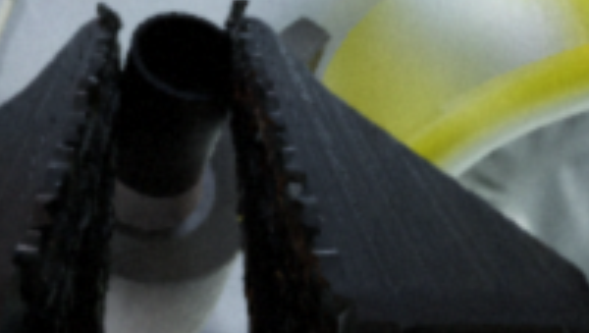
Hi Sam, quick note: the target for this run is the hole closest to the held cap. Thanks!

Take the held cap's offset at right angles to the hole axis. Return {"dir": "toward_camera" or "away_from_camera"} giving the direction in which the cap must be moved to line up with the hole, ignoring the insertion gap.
{"dir": "toward_camera"}

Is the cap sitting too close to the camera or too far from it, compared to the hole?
Too far

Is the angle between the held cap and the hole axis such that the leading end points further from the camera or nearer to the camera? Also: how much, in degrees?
2° nearer

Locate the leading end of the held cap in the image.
[152, 155]

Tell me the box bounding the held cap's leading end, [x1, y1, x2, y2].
[100, 113, 204, 202]

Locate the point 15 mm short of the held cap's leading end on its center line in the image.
[172, 97]

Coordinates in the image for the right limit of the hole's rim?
[202, 195]

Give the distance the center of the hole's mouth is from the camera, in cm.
15.7 cm

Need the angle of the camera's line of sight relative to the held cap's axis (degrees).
39

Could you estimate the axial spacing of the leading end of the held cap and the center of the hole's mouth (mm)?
3.4

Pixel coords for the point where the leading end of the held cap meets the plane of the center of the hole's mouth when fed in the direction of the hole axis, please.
[148, 167]

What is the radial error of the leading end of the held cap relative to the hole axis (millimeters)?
1.7
